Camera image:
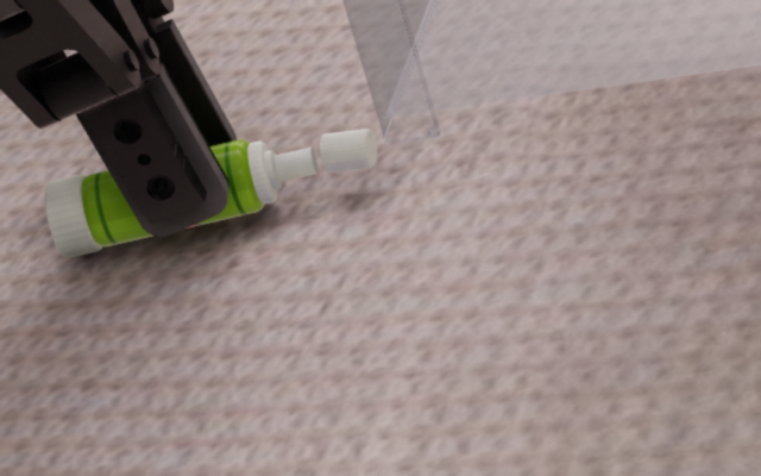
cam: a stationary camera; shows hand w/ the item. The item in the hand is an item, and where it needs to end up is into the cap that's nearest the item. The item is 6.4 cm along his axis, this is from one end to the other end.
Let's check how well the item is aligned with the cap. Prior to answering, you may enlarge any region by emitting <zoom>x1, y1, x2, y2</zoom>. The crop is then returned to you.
<zoom>240, 90, 380, 230</zoom>
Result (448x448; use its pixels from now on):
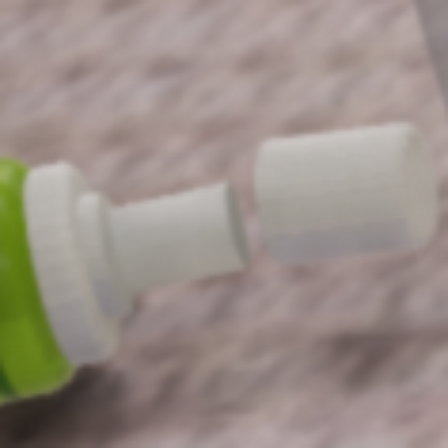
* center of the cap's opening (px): (276, 202)
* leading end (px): (237, 225)
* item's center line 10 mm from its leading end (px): (107, 255)
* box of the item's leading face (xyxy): [225, 182, 249, 267]
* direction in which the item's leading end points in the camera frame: [0.96, -0.22, -0.15]
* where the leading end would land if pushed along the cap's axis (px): (269, 221)
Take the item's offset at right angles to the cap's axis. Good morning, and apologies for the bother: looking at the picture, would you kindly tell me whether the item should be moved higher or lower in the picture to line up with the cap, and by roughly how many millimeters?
Higher, by 1 mm
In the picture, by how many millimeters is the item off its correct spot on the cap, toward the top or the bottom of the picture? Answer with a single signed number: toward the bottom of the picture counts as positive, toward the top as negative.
+1 mm
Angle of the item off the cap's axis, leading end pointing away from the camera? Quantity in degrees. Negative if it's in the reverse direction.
9
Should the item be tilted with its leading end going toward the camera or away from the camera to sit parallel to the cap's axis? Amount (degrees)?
toward, 9 deg
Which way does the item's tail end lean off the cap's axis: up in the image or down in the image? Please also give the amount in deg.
down, 6 deg
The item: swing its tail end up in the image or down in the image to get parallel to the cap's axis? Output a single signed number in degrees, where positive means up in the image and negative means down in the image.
6
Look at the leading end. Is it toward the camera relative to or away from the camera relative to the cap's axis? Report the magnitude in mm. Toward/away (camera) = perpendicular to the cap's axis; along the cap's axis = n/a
toward, 2 mm
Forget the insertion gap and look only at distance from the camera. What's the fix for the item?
Move it away from the camera.
